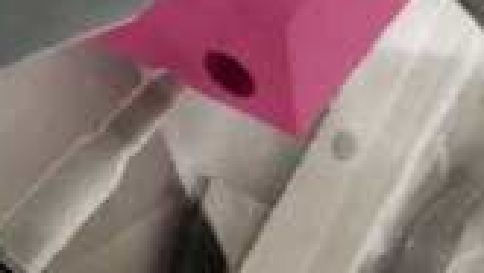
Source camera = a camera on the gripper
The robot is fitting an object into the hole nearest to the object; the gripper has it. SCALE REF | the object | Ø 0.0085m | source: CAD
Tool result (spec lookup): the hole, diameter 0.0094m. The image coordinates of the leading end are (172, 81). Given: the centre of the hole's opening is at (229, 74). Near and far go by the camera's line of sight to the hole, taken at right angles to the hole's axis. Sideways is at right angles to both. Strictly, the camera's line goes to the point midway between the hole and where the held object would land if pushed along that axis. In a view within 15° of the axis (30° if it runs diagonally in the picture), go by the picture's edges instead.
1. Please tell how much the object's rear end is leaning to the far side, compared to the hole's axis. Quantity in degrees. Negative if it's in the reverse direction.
-1
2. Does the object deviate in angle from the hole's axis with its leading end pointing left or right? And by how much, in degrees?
1° right
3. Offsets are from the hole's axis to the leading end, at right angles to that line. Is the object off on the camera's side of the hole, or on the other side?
the other side
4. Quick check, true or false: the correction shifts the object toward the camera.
True
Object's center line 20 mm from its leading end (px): (90, 170)
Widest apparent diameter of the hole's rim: 63 px
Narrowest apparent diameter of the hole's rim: 30 px
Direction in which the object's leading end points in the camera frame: [0.58, -0.64, 0.50]
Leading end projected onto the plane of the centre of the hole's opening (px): (182, 70)
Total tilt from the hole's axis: 2°
